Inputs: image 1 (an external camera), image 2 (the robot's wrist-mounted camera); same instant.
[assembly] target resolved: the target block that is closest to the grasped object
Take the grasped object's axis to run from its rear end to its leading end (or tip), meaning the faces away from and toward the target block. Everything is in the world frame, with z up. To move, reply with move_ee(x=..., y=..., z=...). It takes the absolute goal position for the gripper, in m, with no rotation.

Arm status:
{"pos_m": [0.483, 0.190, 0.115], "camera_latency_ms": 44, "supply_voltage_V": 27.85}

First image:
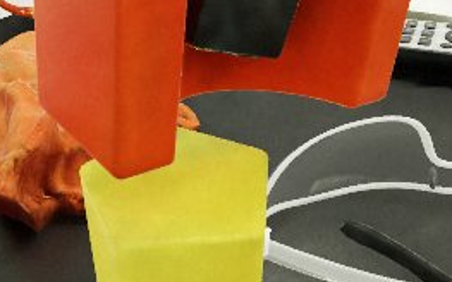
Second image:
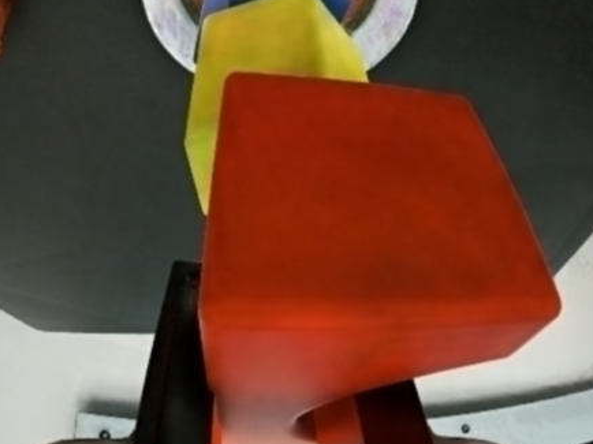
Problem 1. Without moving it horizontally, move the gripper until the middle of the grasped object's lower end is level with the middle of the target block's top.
move_ee(x=0.483, y=0.190, z=0.099)
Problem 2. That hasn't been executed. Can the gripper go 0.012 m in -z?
move_ee(x=0.483, y=0.190, z=0.103)
